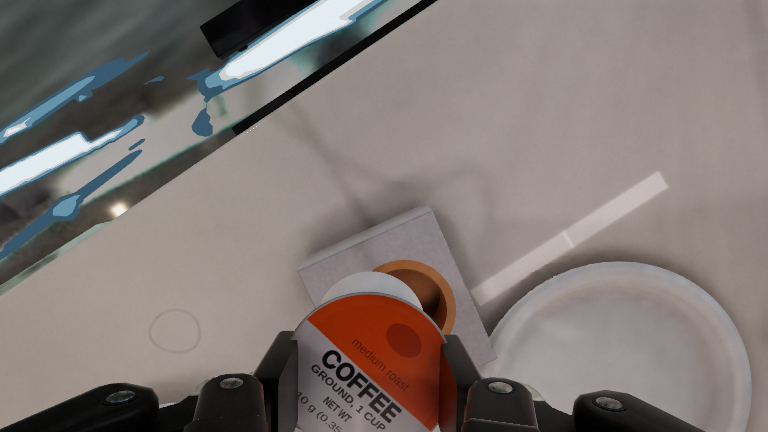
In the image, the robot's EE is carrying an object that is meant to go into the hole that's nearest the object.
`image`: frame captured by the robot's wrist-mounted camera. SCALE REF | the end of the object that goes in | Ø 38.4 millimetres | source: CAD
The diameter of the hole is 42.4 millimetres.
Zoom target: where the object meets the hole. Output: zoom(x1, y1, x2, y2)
zoom(230, 120, 530, 420)
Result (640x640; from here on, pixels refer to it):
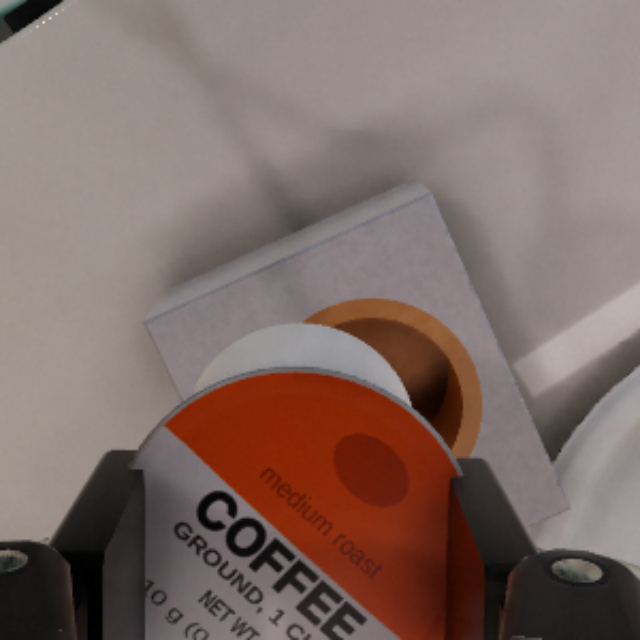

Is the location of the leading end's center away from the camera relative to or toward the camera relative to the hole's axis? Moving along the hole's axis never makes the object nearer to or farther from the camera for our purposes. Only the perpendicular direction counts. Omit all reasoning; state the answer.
toward

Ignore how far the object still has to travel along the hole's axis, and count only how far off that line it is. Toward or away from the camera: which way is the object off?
Toward the camera

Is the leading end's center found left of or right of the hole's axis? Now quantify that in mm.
left, 14.2 mm

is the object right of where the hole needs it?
no
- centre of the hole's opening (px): (371, 407)
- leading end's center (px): (299, 435)
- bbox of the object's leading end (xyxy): [184, 322, 414, 547]
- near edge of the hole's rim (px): (365, 317)
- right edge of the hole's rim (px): (462, 401)
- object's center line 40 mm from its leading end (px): (295, 532)
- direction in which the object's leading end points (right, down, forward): [-0.01, -0.09, 1.00]
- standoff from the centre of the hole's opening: 68.7 mm
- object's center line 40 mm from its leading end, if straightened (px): (294, 537)
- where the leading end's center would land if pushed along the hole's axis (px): (304, 338)
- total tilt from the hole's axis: 1.0 degrees
